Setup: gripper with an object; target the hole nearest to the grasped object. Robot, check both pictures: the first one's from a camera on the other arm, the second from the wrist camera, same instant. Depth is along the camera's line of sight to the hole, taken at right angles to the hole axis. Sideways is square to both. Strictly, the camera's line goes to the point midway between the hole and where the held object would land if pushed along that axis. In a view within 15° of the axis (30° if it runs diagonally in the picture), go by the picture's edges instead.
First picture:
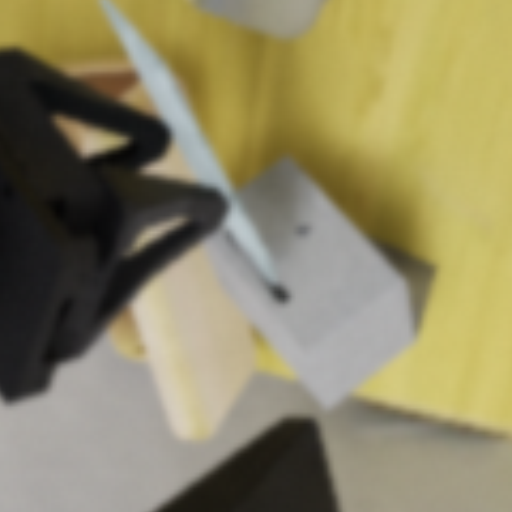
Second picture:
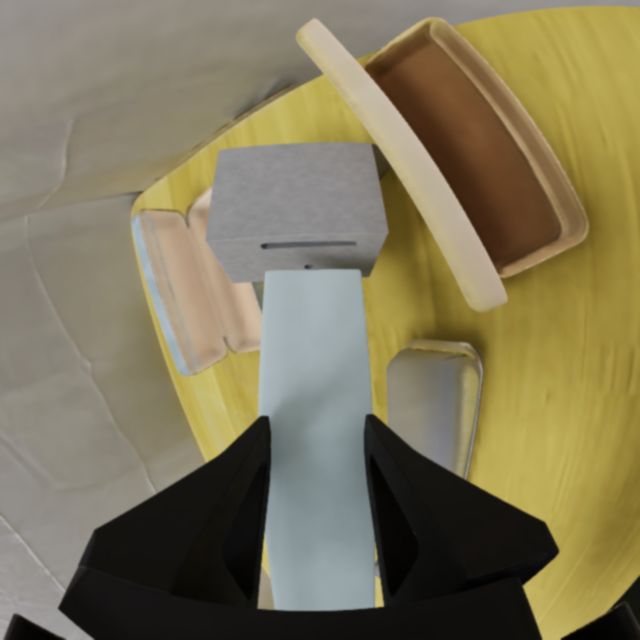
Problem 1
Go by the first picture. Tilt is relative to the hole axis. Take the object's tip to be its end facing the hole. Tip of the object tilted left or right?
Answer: Right
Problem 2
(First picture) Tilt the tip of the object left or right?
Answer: Left
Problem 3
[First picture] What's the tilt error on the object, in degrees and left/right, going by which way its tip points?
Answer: 4.7° right
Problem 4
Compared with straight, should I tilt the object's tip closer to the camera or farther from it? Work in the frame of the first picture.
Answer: Closer to the camera.
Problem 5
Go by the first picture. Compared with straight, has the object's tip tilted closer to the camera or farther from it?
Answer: Farther from the camera.
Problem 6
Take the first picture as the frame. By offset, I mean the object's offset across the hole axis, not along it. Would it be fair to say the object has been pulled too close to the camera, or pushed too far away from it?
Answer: pushed
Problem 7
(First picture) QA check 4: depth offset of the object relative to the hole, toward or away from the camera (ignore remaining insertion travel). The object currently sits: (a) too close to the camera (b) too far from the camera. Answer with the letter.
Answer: b
